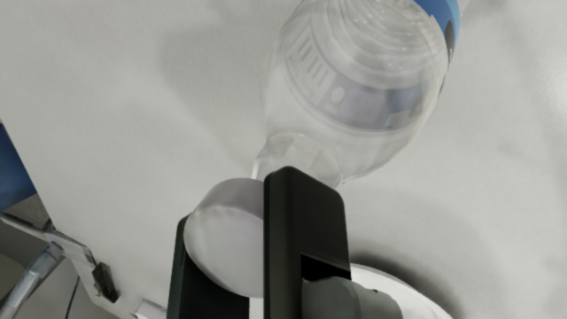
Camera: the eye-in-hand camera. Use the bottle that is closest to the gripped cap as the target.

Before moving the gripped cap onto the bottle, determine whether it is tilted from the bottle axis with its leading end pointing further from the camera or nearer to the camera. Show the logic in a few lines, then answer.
If it were straight, the gripped cap would be seen about 60° from end-on
It's seen about 47° from end-on
Its tail end leans 60 - 47 = 13° nearer to the camera, so its leading end points further from the camera
=> further

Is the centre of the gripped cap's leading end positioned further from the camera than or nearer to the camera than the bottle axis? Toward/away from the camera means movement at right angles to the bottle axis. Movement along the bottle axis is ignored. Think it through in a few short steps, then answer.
Leading end at (256, 223), bottle at (288, 186)
Gap along the axis ≈ 15.9 mm
Pushed straight on, it lands at (282, 180)
Its miss has a component of 2.3 px nearer to the camera
Scale that way ≈ 2.11 px/mm
Offset = 2.3 / 2.11 = 1.1 mm
=> nearer
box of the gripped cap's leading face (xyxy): [204, 175, 312, 265]
